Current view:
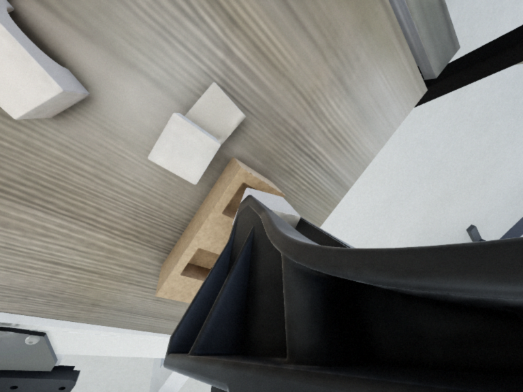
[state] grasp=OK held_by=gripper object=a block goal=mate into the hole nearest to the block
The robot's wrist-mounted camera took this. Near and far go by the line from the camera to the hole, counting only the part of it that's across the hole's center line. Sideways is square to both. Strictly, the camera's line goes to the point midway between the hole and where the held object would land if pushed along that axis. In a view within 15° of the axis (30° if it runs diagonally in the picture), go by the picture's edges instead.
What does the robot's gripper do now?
Roll the block 14° clockwise, as seen from its tail end. Move the block 4.9 mm to the left and 2.8 mm further from the camera. Then slide it straight in.
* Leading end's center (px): [258, 210]
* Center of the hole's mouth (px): [247, 206]
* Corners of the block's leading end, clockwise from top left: [246, 186], [283, 197], [268, 231], [231, 224]
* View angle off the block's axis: 32°
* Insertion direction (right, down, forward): [-0.30, -0.39, 0.87]
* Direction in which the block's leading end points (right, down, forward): [-0.28, -0.39, 0.87]
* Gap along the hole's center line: 17.9 mm
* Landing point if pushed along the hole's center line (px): [251, 200]
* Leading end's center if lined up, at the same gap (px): [253, 216]
